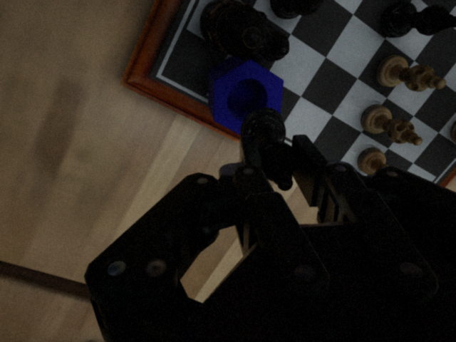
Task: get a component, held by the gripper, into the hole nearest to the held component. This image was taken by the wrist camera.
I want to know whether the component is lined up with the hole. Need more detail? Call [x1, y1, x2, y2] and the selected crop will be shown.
[200, 40, 390, 230]
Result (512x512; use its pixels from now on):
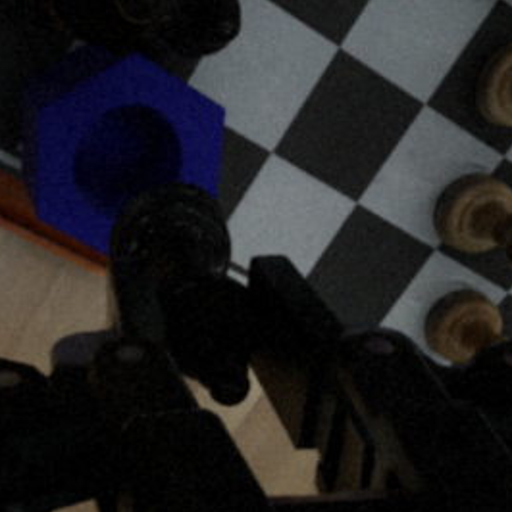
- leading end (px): (170, 242)
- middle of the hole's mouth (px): (130, 164)
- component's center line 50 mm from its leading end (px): (210, 340)
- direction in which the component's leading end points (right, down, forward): [-0.05, -0.48, 0.88]
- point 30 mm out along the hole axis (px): (154, 194)
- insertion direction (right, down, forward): [-0.14, -0.44, 0.88]
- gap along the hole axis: 45.3 mm
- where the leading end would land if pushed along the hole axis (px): (131, 190)
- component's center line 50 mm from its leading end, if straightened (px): (236, 330)

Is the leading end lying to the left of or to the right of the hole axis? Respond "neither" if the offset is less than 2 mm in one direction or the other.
neither

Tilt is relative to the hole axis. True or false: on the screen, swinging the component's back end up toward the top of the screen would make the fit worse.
False

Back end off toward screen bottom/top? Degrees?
Toward screen bottom, 2°

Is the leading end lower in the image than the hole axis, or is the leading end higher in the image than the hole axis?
lower

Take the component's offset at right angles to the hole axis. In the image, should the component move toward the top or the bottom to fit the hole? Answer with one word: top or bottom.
top
